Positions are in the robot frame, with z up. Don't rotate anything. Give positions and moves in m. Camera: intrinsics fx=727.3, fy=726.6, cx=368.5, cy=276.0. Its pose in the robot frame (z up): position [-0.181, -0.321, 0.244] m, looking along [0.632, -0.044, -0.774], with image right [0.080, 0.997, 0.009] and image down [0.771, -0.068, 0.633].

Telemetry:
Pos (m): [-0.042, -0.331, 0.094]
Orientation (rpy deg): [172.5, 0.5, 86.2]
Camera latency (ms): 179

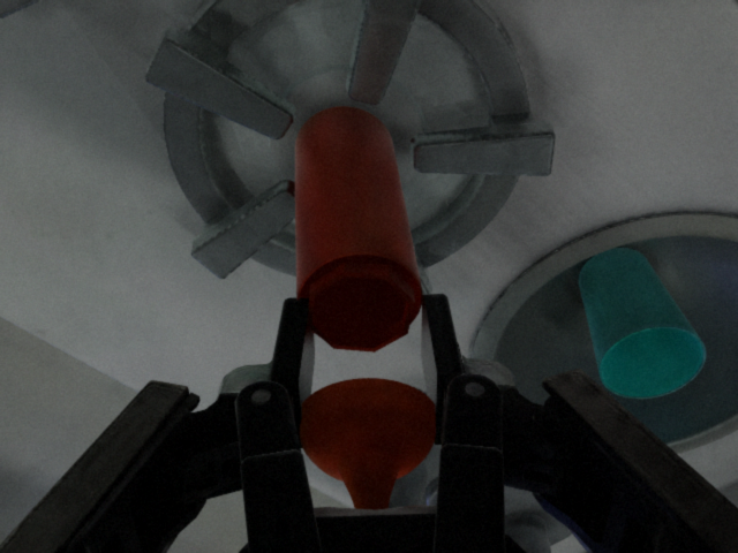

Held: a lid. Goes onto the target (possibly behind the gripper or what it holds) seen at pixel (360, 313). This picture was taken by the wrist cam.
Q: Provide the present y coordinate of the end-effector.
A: -0.331

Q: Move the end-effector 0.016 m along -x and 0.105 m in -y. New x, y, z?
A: [-0.058, -0.436, 0.094]

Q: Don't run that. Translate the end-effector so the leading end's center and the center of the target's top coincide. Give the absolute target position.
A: [-0.053, -0.332, 0.067]
